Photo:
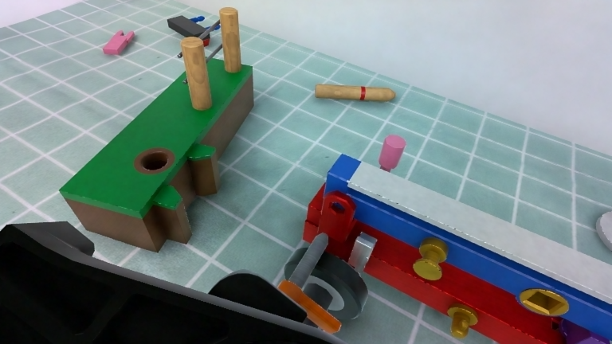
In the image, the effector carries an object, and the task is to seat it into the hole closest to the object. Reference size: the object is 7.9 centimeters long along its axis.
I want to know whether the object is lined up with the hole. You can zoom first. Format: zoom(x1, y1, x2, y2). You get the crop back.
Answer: zoom(280, 180, 380, 280)
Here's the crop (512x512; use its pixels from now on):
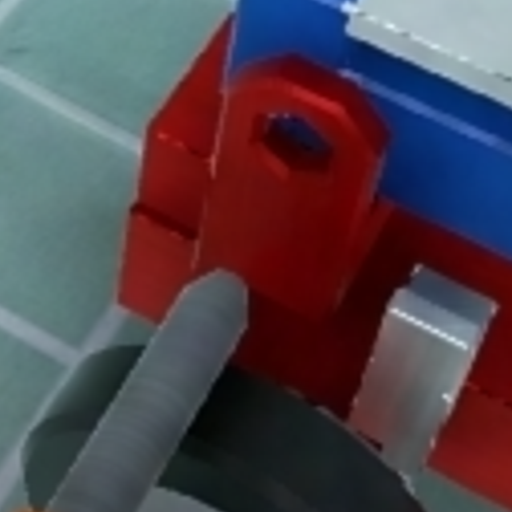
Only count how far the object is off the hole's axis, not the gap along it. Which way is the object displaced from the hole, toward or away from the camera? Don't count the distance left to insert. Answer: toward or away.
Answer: away
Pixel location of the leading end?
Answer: [229, 283]
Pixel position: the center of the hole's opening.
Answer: [292, 149]
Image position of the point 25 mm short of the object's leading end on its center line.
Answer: [124, 457]
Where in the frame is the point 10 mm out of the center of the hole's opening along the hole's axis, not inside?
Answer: [254, 210]
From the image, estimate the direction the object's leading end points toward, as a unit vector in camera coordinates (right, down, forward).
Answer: [0.47, -0.59, 0.66]
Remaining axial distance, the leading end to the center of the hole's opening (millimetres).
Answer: 13 mm
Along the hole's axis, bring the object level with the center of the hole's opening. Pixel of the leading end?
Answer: [279, 202]
